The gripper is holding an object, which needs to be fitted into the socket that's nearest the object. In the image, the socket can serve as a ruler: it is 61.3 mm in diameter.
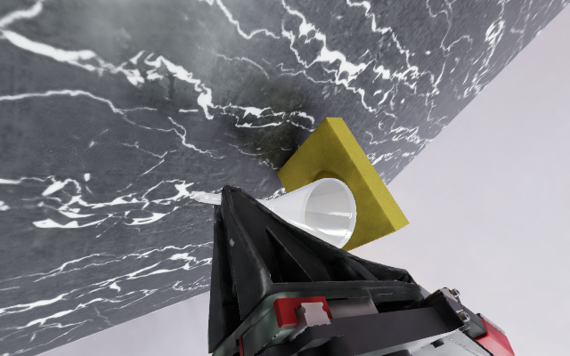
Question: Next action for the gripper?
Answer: Swing the object's rear end 19° toward the bottom of the picture, pivoting on its leading end. Shift the object 8.9 mm toward the top of the picture and 7.9 mm to the far side. Then slide it straight in.

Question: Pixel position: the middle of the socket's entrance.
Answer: (325, 203)

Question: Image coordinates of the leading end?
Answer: (327, 214)

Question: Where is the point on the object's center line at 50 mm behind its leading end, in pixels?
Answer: (276, 207)

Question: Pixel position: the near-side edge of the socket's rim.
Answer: (352, 193)

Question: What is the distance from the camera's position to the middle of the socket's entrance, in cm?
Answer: 21.1 cm

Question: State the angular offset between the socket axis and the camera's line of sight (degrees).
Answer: 44°

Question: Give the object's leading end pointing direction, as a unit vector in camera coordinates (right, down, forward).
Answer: [0.82, 0.18, 0.54]

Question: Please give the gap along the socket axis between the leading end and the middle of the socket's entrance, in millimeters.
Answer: 11.4 mm

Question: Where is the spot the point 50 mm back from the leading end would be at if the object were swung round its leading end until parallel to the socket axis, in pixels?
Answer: (279, 231)

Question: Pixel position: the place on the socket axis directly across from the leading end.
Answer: (317, 206)

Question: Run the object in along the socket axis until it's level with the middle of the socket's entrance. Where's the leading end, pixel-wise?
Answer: (335, 210)

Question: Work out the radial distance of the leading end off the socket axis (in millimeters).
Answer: 11.9 mm
